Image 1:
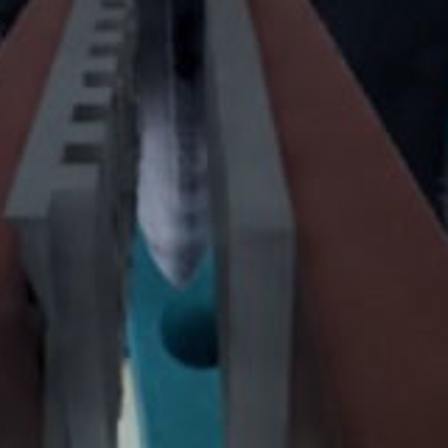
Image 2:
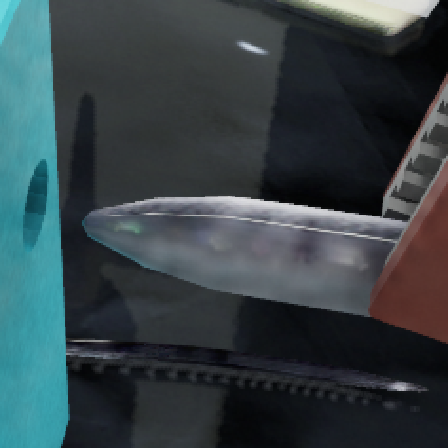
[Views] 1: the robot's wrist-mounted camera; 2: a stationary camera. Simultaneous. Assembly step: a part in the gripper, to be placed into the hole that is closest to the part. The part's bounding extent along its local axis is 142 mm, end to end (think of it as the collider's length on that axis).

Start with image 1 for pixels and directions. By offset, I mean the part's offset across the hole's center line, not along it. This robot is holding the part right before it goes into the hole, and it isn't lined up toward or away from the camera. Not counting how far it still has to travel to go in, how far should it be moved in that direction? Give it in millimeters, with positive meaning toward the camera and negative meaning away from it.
+3 mm
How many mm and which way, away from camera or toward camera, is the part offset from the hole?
3 mm away from the camera.
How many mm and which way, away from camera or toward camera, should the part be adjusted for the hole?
3 mm toward the camera.
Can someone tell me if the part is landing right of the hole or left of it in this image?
It's landing left of it.
